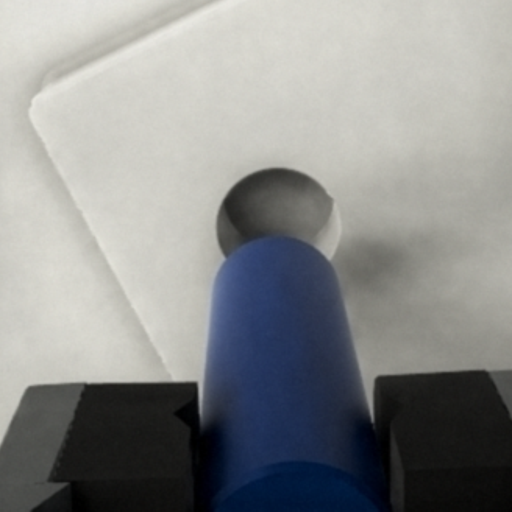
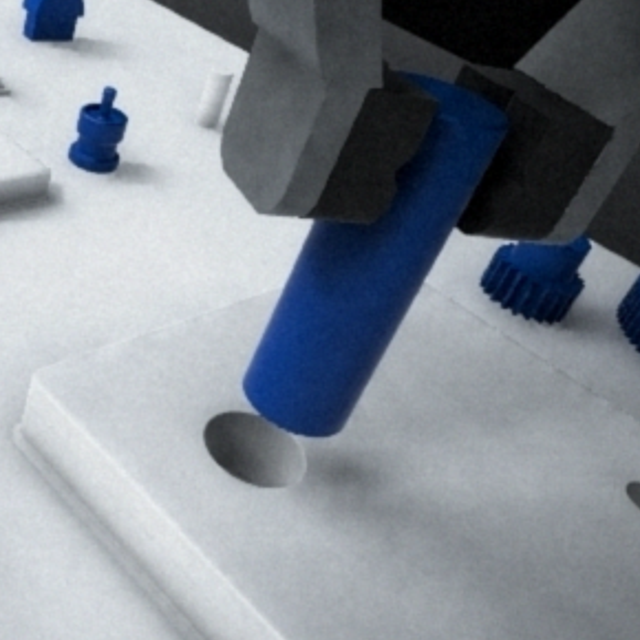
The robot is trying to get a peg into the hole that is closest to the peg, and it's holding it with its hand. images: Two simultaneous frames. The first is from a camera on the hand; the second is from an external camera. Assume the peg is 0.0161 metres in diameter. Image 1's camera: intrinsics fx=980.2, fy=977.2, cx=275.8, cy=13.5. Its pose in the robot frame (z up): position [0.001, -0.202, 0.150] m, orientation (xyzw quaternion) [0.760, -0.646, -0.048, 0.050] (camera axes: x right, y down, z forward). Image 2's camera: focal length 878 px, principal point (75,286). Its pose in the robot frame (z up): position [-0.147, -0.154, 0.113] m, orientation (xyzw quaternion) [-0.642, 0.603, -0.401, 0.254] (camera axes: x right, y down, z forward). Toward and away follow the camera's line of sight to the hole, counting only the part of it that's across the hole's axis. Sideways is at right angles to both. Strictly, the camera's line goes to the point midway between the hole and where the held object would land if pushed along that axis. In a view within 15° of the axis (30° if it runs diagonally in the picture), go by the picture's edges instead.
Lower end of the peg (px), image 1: (276,296)
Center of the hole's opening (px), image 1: (278,227)
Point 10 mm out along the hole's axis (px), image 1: (277,255)
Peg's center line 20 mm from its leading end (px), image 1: (281,375)
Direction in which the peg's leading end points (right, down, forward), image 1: [-0.03, -0.12, 0.99]
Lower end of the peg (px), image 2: (293,401)
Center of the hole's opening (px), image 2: (255,447)
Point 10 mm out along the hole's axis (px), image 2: (275,402)
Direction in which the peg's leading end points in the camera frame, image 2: [-0.24, 0.81, 0.53]
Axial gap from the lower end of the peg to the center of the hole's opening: 1.4 cm
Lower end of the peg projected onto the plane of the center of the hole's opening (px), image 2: (263,465)
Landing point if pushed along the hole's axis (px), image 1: (277,254)

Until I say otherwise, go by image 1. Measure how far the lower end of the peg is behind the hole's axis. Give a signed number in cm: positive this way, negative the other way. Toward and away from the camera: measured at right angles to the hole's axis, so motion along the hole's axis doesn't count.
0.4

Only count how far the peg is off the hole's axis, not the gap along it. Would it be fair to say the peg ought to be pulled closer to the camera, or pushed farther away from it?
pulled

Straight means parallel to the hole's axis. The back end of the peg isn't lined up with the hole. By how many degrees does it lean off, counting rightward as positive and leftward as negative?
+2°

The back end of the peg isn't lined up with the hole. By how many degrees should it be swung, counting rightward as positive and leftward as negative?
-2°

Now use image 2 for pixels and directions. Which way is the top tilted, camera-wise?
Away from the camera.
